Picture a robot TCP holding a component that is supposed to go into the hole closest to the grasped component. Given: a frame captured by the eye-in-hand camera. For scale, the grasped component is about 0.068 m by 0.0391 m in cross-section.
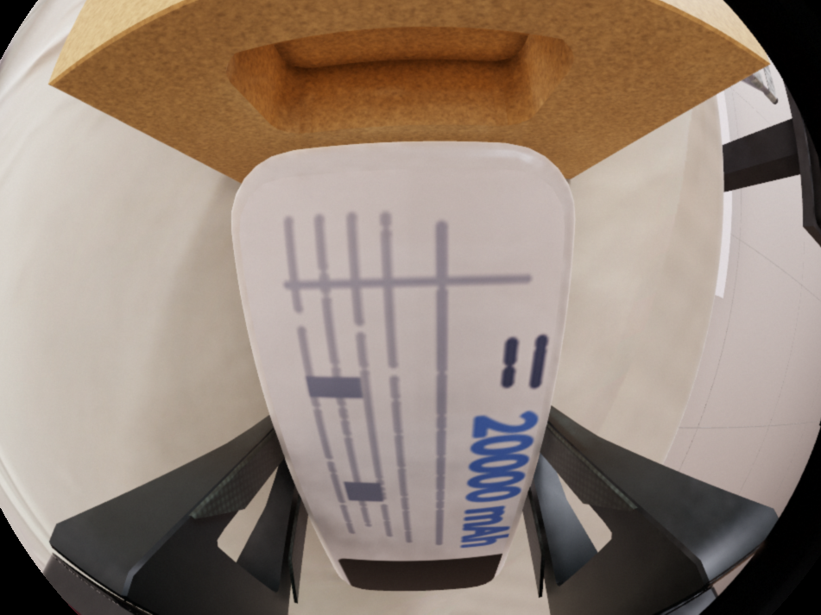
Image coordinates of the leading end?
(400, 149)

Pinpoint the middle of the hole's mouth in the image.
(400, 87)

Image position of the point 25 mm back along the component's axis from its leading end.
(403, 261)

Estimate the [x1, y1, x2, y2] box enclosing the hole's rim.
[209, 45, 589, 136]

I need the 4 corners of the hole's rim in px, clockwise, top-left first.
(209, 60), (589, 45), (525, 127), (282, 136)

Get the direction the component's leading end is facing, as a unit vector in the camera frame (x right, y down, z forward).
[-0.02, -0.96, -0.28]

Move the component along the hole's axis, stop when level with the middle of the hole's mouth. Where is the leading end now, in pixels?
(399, 94)

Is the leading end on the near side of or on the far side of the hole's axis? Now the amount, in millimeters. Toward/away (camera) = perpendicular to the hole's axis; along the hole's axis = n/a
3.2 mm to the far side

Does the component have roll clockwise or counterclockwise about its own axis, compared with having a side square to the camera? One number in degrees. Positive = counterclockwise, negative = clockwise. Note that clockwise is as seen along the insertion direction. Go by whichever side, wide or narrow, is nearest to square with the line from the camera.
2

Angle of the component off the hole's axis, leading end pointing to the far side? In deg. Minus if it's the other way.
-15
